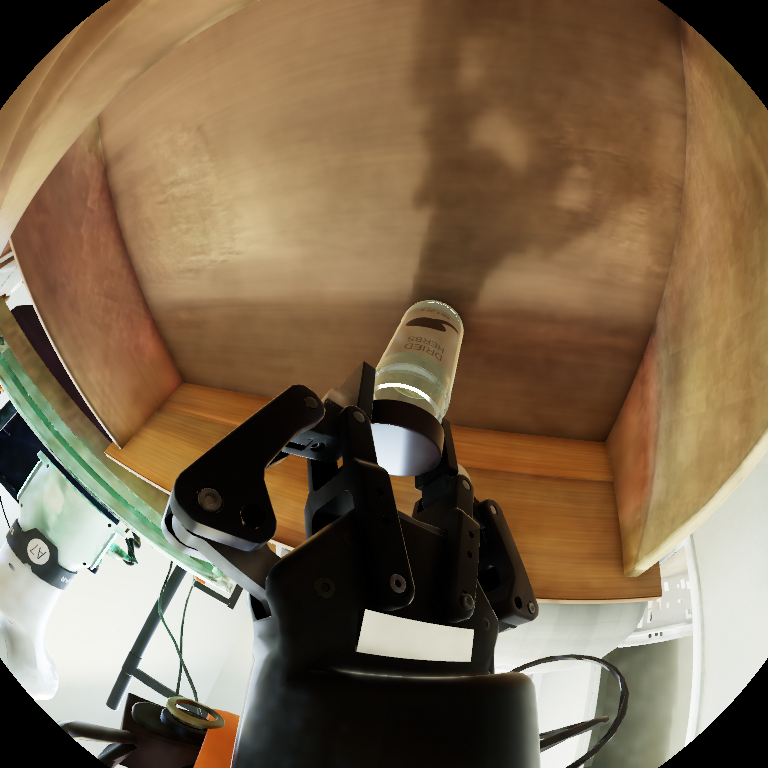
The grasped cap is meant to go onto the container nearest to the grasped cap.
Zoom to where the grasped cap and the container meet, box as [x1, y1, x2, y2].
[300, 360, 450, 510]
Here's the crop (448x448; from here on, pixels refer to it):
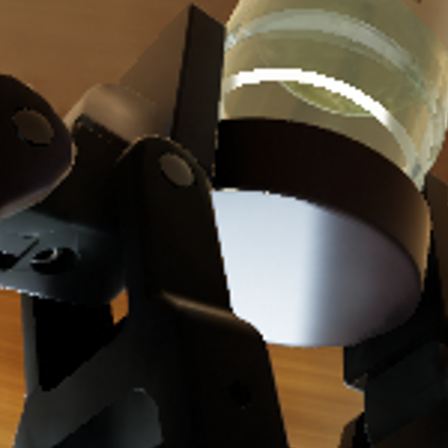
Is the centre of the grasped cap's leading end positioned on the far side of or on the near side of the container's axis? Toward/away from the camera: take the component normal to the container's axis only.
far side
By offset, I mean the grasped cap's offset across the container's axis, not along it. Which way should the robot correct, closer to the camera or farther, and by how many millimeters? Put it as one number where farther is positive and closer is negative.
-1.5 mm
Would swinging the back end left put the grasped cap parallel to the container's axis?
yes
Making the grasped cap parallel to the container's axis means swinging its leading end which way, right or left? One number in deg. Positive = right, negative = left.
6
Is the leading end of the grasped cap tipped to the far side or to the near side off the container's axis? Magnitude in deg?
near side, 6°
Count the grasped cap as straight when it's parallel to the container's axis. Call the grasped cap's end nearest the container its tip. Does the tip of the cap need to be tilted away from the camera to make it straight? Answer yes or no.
yes
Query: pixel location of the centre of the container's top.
(301, 165)
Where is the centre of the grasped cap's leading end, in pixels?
(286, 211)
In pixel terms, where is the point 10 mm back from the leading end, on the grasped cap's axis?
(273, 266)
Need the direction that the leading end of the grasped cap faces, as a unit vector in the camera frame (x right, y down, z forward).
[0.20, -0.72, 0.67]
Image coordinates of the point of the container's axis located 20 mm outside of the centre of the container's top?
(266, 261)
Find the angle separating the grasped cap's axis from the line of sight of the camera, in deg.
56°
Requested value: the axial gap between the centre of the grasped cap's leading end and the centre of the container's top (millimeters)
8.7 mm
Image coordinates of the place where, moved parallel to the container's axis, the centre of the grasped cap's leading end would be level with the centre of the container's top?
(300, 172)
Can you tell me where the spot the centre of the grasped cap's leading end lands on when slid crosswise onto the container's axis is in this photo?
(287, 205)
